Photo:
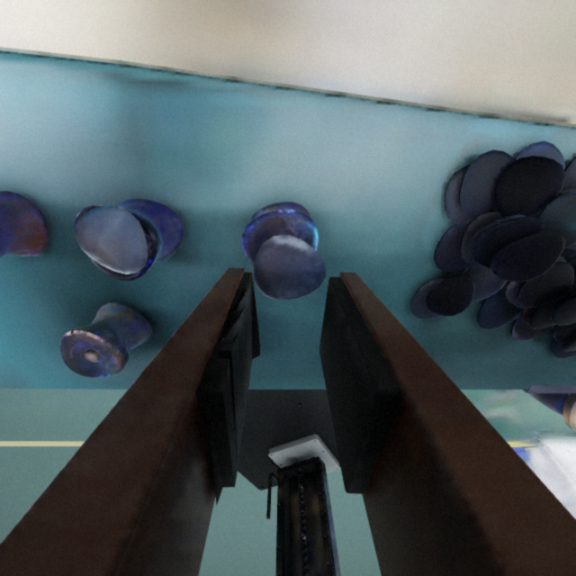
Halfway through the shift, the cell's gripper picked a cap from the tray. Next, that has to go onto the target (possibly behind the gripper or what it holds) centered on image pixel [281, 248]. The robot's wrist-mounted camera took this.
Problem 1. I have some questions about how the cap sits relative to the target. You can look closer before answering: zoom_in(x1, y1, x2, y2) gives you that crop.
zoom_in(180, 150, 350, 320)
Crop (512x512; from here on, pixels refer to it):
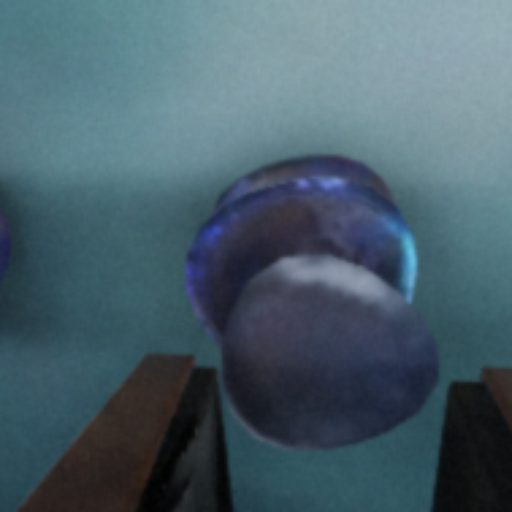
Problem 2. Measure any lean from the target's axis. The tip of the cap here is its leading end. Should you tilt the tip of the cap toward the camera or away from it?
away
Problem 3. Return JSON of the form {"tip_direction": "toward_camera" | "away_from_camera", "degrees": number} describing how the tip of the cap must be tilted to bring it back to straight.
{"tip_direction": "away_from_camera", "degrees": 6.7}
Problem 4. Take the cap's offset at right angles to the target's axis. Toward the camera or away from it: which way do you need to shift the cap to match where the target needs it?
Toward
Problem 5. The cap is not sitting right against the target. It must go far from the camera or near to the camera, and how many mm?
Near to the camera, by 3.7 mm.
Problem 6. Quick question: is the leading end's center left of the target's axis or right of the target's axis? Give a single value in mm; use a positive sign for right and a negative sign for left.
2.0
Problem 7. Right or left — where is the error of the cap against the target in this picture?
Right
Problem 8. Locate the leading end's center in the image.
(325, 358)
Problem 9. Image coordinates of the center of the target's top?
(304, 294)
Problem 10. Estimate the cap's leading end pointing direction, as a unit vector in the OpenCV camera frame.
[-0.01, -0.54, 0.84]
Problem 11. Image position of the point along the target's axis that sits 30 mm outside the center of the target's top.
(298, 431)
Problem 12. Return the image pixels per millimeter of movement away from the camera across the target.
9.7
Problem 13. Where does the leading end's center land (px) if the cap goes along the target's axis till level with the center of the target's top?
(323, 329)
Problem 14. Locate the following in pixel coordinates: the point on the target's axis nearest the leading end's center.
(303, 319)
